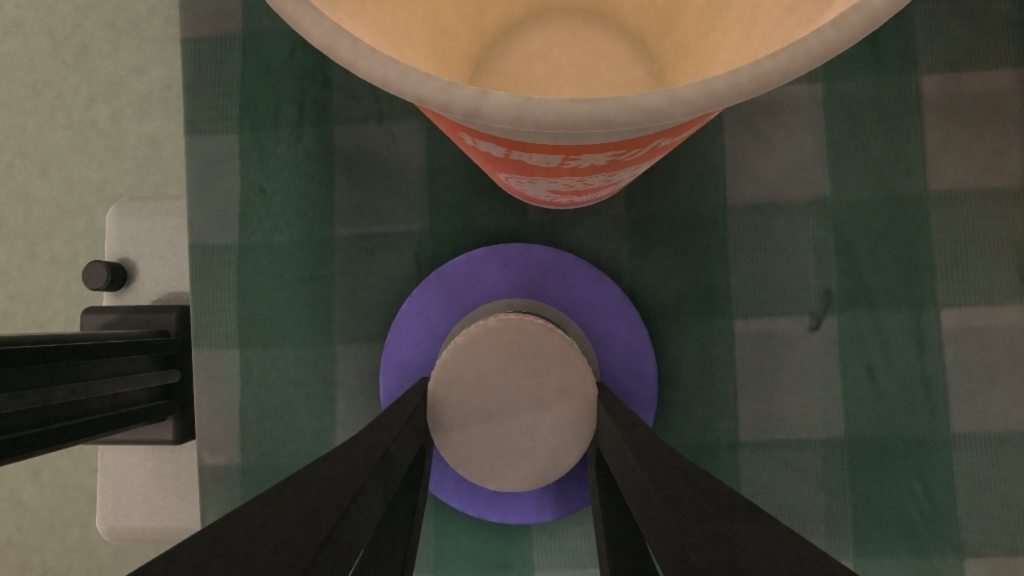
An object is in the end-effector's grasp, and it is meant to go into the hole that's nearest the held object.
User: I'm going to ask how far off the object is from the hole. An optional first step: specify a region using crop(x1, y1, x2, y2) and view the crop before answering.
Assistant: crop(390, 250, 630, 490)
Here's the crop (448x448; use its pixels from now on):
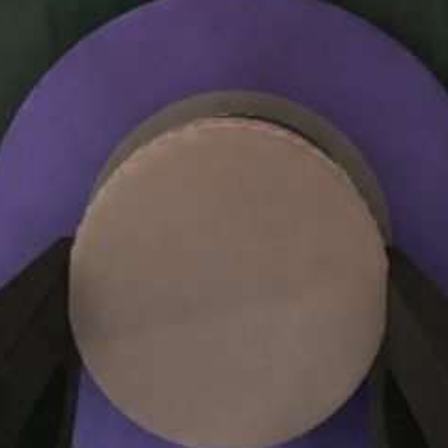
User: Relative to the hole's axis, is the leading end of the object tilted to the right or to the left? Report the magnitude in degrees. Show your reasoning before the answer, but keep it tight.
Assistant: Leading end at (228, 263)
10 mm back along its center line: (228, 278)
If it were straight, that would be at (223, 275)
The difference has a component of 5.2 px to the right
At about 8.34 px/mm, that's 5.2 / 8.34 = 0.6 mm
Its rear end leans asin(0.6 / 10) = 3° that way, so its leading end points to the left
Final answer: left, 3°
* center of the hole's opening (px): (235, 246)
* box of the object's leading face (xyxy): [83, 117, 374, 409]
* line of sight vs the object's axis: 11°
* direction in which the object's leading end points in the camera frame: [0.00, 0.02, 1.00]
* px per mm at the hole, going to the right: 6.8
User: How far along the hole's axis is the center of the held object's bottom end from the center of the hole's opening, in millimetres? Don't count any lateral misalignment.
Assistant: Can't tell exactly when looking along the axis: about 5 to 19 mm. A side view would settle it.
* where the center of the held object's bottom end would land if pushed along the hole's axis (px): (235, 247)
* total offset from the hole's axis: 0.2 mm
